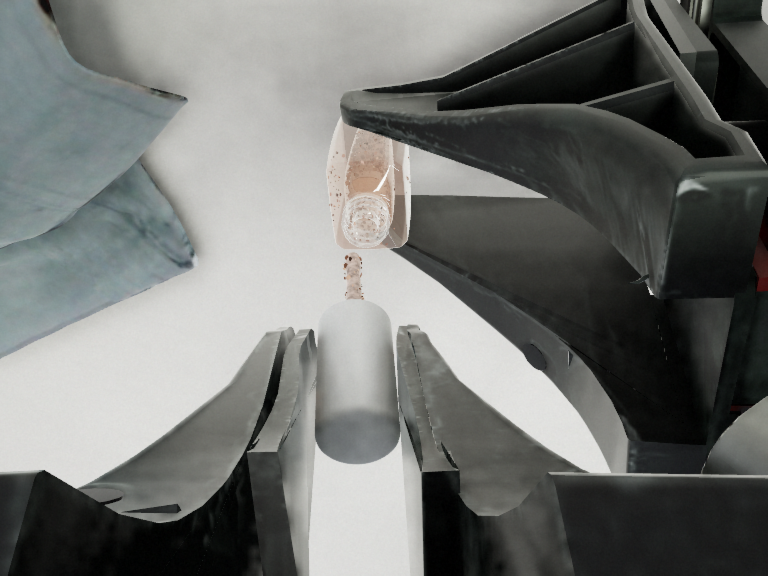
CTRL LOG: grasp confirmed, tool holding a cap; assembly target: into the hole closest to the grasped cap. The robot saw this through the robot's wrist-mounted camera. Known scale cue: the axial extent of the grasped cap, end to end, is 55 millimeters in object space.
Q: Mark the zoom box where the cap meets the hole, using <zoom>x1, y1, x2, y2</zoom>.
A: <zoom>260, 200, 420, 360</zoom>
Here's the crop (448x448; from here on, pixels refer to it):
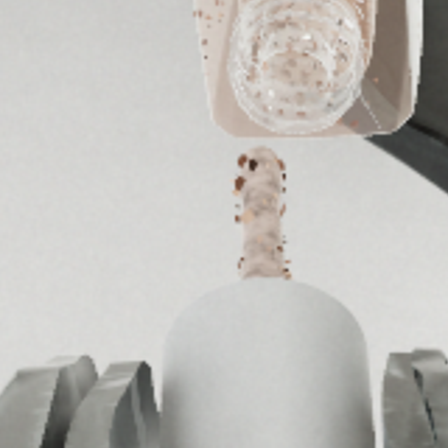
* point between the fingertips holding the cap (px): (257, 244)

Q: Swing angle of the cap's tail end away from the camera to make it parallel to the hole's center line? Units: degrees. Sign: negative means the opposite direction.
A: -2

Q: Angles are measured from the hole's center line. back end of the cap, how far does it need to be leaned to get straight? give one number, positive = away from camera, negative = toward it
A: -2°
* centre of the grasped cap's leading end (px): (258, 162)
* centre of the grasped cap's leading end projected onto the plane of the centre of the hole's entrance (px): (275, 78)

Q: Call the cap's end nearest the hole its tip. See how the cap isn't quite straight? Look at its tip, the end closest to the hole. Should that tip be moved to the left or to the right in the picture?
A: Right
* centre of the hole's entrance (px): (292, 84)
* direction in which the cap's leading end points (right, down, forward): [-0.05, -0.60, 0.80]
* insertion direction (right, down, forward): [0.07, -0.56, 0.83]

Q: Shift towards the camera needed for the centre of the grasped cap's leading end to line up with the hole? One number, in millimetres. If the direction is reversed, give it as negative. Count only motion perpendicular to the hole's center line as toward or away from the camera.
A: 0
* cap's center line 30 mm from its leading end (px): (265, 407)
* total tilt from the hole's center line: 7°
